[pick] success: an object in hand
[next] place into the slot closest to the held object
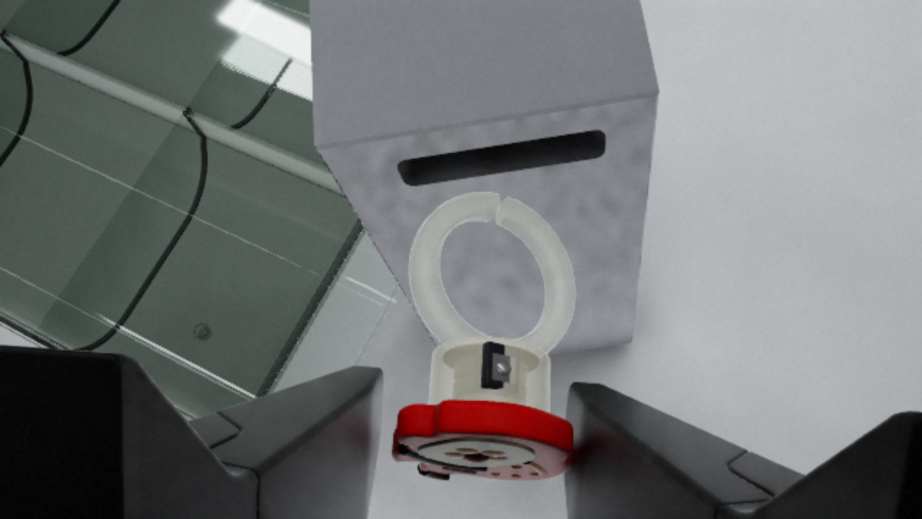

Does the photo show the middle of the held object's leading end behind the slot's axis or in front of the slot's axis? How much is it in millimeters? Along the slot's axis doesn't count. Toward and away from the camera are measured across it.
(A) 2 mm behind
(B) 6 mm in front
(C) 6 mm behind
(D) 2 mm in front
C
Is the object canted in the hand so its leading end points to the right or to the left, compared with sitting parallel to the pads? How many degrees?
0°
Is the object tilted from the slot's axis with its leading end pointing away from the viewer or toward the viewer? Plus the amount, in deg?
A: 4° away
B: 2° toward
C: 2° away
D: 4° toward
C
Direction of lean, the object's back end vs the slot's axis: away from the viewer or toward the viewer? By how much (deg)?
2° toward
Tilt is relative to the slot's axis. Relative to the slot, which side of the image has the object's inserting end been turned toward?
Right
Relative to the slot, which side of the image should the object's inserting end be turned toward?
Left
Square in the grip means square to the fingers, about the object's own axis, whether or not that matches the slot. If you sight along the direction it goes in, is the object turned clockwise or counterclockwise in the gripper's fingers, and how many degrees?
Clockwise, 25 degrees
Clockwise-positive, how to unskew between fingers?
-25°
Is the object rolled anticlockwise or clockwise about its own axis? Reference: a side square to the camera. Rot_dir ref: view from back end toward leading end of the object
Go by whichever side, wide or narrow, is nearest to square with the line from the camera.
Clockwise
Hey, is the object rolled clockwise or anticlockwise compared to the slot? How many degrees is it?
35° clockwise
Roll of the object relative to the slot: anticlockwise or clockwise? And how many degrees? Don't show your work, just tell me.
35° clockwise
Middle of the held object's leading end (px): [498, 198]
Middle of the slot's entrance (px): [501, 159]
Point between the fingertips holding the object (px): [465, 416]
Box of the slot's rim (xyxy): [394, 128, 605, 187]
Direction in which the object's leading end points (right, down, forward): [0.06, -0.91, 0.40]
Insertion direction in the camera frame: [-0.09, -0.92, 0.39]
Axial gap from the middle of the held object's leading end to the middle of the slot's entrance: 3 mm
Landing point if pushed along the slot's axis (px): [496, 181]
